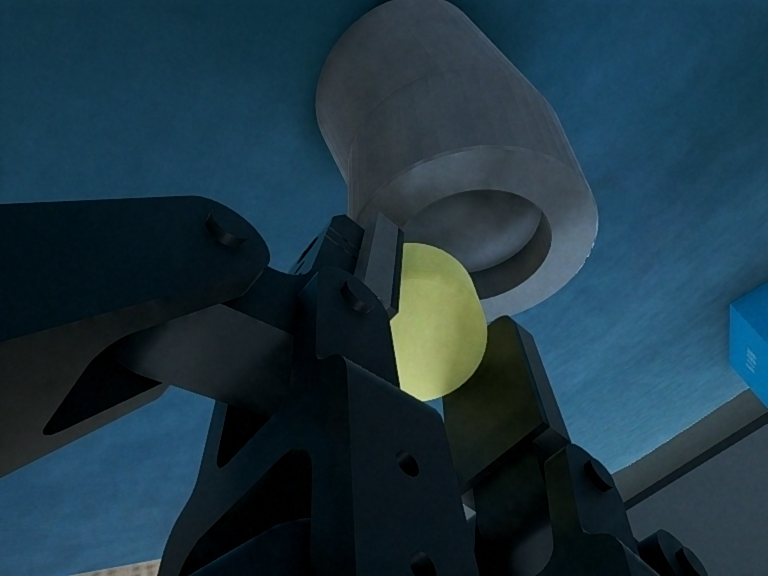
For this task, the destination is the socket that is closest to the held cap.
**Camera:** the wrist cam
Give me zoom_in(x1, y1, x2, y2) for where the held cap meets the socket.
zoom_in(290, 0, 710, 420)
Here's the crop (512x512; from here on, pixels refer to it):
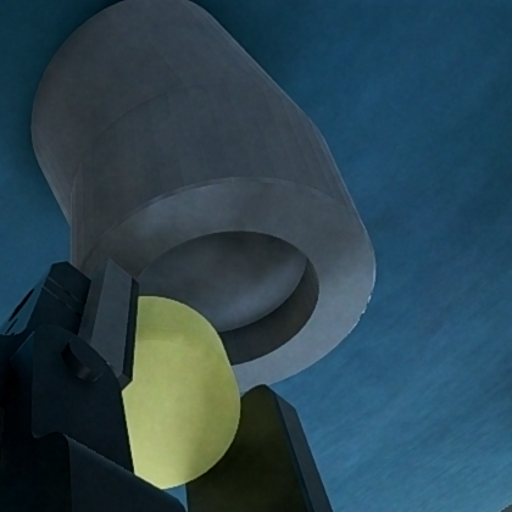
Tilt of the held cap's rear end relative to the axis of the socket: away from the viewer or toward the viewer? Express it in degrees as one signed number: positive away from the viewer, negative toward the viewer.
-27
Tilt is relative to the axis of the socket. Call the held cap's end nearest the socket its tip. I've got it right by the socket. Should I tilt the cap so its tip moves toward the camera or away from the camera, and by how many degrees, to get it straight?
Tip toward the camera, 27°
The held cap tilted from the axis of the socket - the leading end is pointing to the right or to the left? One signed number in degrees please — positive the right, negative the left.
-2
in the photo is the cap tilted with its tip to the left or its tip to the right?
left
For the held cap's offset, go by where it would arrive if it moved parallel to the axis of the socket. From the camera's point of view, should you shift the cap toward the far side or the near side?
The near side
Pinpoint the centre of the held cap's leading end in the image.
[145, 374]
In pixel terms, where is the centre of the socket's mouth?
[221, 306]
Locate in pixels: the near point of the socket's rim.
[215, 232]
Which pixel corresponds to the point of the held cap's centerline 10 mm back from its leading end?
[148, 396]
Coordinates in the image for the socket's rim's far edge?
[226, 366]
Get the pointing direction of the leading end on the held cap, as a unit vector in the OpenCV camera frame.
[0.00, -0.37, 0.93]
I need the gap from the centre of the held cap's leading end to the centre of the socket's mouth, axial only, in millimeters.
10 mm
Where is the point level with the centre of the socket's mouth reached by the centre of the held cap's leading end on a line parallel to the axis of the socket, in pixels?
[141, 336]
